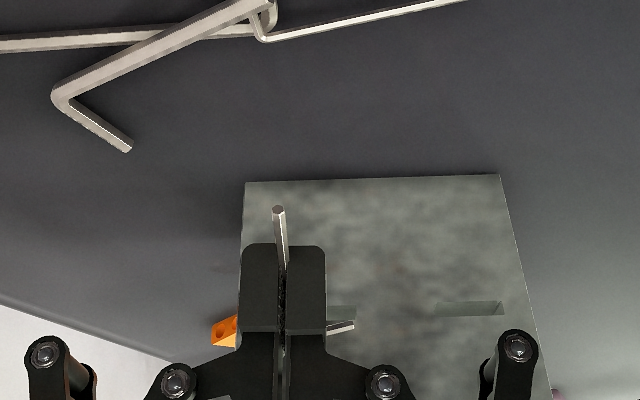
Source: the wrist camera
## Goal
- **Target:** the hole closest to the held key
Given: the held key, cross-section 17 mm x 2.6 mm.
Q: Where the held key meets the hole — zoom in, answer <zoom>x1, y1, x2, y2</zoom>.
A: <zoom>210, 130, 480, 400</zoom>
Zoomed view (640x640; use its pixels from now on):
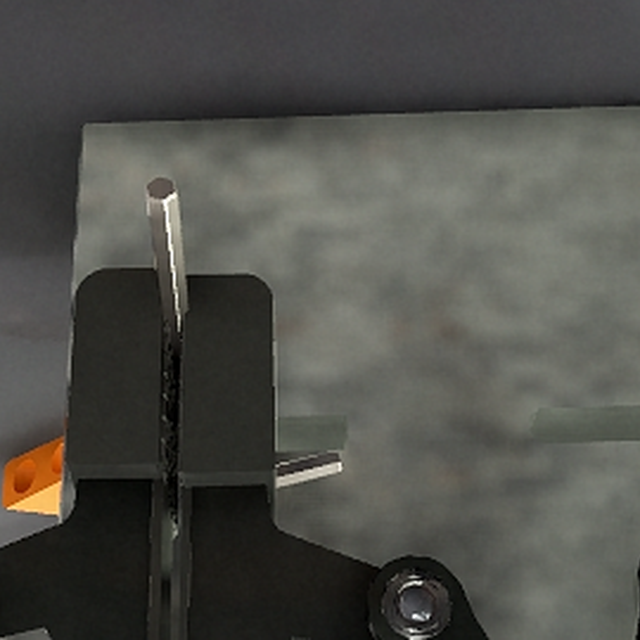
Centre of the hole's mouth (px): [265, 434]
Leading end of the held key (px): [266, 483]
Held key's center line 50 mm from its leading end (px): [260, 210]
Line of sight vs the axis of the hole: 22°
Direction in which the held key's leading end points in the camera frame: [0.01, 0.62, 0.79]
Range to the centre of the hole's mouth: 15.6 cm
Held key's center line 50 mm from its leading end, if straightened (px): [254, 259]
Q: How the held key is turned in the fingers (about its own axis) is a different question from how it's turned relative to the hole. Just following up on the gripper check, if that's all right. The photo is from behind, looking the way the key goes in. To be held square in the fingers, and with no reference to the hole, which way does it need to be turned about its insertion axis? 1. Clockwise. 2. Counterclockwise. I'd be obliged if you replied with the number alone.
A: 1
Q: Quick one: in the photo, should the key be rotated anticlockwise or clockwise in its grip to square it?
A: It should be rotated clockwise in its grip.
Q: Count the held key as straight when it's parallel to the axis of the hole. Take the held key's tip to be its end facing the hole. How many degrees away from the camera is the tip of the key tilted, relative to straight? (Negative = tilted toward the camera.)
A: -5°
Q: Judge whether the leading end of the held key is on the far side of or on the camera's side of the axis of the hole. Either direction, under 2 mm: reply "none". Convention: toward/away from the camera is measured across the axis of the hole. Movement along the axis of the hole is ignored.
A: Camera's side
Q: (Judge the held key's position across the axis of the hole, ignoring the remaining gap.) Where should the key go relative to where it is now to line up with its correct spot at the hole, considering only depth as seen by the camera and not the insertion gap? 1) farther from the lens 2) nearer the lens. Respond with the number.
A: 1
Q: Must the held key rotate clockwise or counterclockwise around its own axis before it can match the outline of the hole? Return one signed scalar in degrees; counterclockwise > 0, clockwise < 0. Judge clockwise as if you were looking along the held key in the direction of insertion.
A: -13
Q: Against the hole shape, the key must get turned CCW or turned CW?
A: CW
